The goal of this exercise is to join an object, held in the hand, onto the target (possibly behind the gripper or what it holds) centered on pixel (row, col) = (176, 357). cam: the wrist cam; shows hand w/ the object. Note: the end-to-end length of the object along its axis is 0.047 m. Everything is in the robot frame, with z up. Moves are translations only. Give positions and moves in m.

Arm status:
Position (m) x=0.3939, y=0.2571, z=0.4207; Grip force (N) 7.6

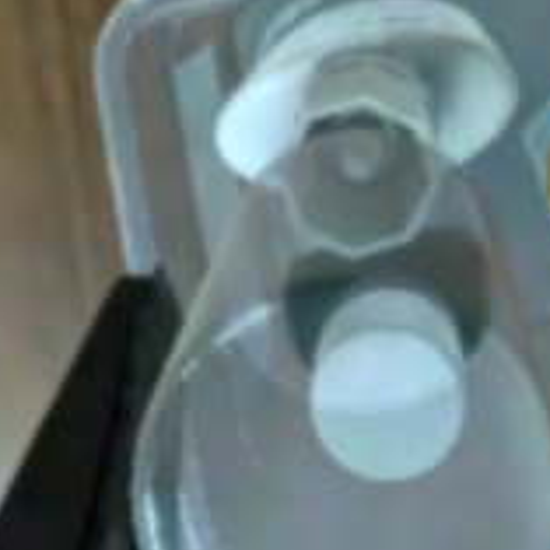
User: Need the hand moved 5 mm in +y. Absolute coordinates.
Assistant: x=0.3939, y=0.2621, z=0.4207
